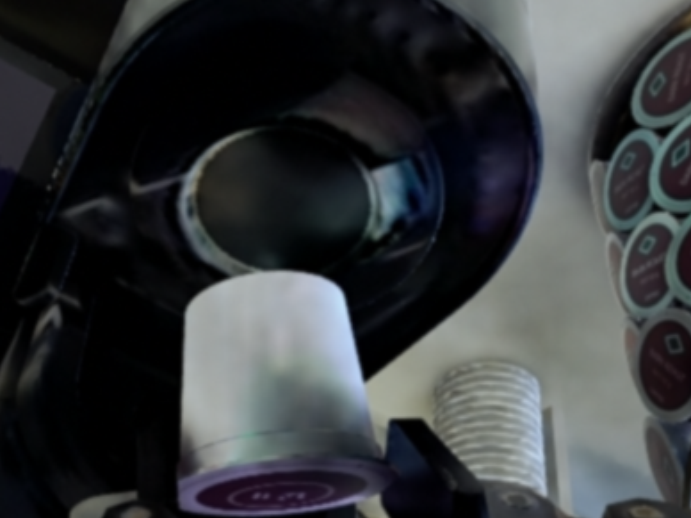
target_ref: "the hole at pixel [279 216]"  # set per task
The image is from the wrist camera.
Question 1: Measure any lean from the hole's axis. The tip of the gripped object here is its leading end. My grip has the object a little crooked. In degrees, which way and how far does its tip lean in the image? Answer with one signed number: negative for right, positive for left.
13.8°

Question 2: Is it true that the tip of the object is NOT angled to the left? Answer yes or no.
no

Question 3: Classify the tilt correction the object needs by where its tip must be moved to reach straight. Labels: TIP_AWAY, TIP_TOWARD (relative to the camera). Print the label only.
TIP_AWAY

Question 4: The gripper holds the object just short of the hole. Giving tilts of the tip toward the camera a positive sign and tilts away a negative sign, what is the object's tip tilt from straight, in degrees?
+16.1°

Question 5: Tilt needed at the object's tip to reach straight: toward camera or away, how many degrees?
Away, 16.1°

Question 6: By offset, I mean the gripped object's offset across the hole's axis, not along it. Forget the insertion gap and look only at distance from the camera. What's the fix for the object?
Move it away from the camera.

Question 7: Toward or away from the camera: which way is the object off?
Toward the camera
